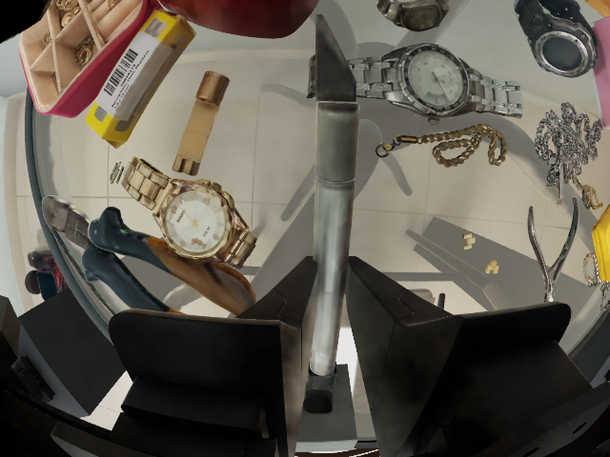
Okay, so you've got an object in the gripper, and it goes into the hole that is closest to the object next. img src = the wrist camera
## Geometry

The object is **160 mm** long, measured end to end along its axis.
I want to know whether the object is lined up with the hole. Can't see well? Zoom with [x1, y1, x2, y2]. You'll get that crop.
[280, 330, 390, 440]
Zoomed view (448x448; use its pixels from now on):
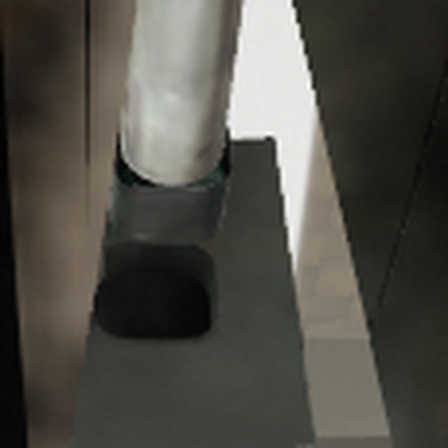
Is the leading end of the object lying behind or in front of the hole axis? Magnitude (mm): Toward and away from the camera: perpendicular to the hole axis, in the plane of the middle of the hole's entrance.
Behind, 2.3 mm
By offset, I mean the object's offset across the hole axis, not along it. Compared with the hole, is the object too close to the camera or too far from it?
Too far
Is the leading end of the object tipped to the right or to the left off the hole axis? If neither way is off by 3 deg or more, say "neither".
neither
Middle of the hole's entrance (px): (155, 289)
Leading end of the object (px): (166, 205)
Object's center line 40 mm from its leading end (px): (183, 8)
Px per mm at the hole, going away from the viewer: 5.9
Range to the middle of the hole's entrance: 18.0 cm
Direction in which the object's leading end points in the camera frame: [-0.01, 0.89, 0.46]
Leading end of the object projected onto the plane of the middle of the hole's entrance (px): (157, 276)
